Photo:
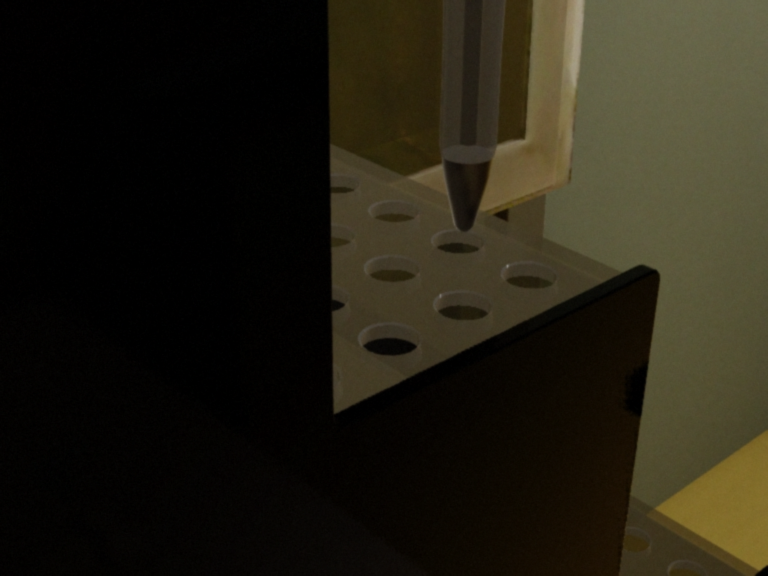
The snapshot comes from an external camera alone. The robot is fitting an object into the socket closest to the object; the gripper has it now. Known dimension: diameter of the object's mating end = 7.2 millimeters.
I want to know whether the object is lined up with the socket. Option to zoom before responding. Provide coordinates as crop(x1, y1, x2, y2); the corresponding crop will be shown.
crop(330, 110, 640, 420)
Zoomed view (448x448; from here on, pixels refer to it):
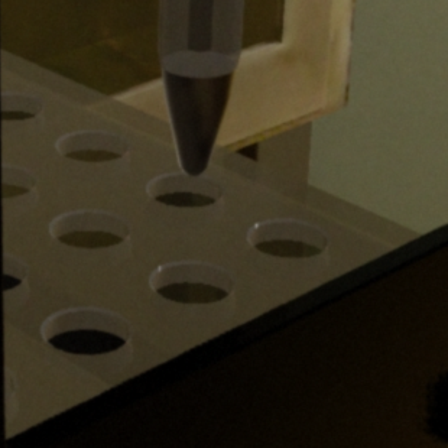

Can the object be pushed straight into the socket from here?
Yes. It's lined up and straight, so guide it straight in.
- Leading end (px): [193, 172]
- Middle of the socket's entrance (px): [192, 282]
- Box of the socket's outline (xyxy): [152, 262, 233, 303]
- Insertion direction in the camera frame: [0.01, 0.87, 0.48]
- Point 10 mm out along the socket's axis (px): [195, 216]
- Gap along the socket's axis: 16.2 mm
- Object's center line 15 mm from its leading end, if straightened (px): [196, 64]
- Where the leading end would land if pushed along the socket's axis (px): [190, 280]
